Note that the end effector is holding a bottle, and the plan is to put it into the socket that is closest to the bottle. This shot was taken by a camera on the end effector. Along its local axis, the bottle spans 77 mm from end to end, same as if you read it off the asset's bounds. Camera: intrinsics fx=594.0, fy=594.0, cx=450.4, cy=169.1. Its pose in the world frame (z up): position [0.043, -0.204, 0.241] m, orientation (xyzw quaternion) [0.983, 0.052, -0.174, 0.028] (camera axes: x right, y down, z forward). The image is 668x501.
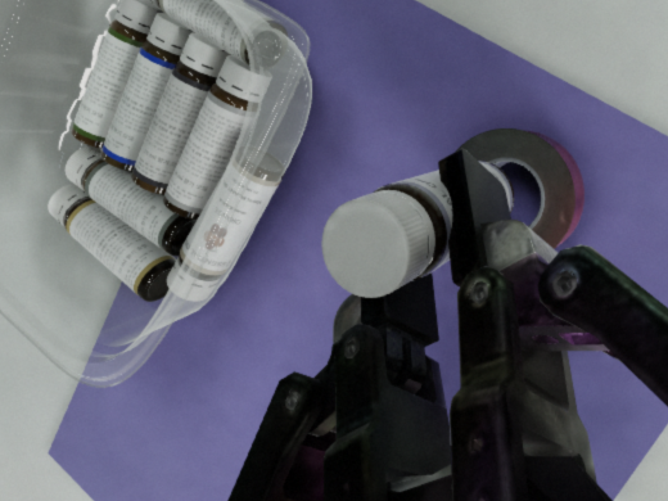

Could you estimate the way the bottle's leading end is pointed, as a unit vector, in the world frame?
[0.02, 0.07, -1.00]
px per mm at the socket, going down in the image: 2.7
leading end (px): (481, 195)
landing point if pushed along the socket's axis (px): (502, 189)
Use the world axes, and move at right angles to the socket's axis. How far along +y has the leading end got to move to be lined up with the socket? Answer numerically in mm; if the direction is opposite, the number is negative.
-2.9
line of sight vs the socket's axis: 16°
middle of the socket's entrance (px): (506, 198)
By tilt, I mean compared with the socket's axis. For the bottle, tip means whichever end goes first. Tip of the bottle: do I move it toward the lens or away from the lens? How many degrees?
Away from the lens, 3°
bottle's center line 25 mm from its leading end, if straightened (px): (455, 202)
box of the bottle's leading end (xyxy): [448, 160, 515, 230]
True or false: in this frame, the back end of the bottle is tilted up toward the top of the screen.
False
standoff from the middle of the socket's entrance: 27.2 mm
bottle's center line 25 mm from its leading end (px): (453, 208)
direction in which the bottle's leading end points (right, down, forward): [0.37, -0.11, 0.92]
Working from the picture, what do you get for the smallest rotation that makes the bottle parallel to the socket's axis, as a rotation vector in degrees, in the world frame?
[-4, 1, 0]
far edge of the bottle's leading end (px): (449, 204)
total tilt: 4°
